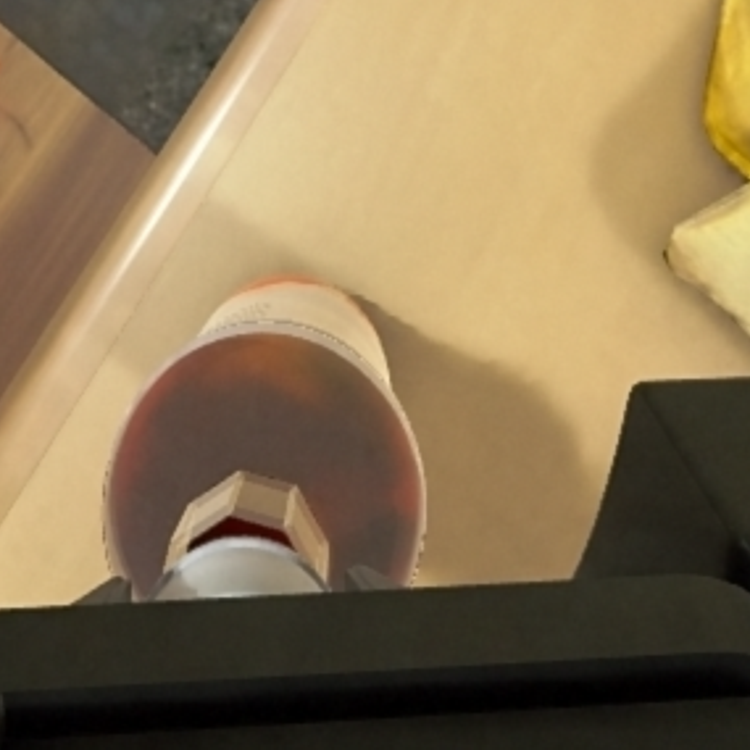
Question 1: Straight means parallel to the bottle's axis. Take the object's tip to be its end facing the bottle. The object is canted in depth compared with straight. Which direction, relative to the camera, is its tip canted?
Away from the camera
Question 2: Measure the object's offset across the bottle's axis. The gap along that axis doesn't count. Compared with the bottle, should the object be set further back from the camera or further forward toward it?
Further forward
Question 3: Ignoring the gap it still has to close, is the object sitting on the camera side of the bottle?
No
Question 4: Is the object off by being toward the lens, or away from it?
Away from the lens, 6.1 mm.
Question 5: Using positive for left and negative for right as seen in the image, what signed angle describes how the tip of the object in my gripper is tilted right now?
5°
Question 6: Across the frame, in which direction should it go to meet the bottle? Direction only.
left
